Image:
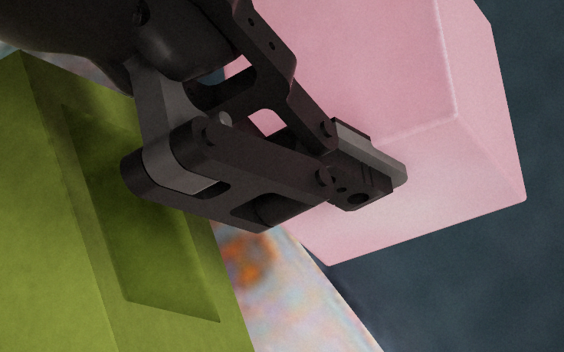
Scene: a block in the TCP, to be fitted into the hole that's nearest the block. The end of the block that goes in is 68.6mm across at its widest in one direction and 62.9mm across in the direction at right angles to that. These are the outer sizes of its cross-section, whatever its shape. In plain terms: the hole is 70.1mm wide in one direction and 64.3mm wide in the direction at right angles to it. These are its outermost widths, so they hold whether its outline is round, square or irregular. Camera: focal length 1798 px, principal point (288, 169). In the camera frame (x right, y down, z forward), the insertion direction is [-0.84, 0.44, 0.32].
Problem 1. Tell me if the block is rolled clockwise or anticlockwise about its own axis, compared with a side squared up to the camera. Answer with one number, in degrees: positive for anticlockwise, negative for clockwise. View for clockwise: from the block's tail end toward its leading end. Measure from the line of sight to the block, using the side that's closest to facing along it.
-32
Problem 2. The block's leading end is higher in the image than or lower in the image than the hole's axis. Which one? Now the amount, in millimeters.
3.2 mm higher
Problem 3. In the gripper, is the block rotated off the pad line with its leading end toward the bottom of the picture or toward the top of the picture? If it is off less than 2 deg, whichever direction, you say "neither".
neither
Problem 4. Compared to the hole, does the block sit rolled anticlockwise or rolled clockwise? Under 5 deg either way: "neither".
clockwise
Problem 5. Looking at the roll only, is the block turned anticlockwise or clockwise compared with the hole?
clockwise
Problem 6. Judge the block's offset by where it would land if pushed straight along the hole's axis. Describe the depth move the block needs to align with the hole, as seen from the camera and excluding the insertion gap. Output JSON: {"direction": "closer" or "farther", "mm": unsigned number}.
{"direction": "farther", "mm": 6.8}
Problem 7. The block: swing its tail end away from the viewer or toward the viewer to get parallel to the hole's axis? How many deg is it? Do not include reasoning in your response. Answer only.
1 deg toward
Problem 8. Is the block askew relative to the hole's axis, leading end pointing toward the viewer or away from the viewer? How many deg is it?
1 deg toward
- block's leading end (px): (270, 137)
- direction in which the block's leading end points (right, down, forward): [-0.90, 0.32, 0.31]
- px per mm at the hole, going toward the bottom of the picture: 3.0
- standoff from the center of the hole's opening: 54.4 mm
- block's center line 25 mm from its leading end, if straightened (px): (337, 102)
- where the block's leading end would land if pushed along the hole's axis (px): (130, 211)
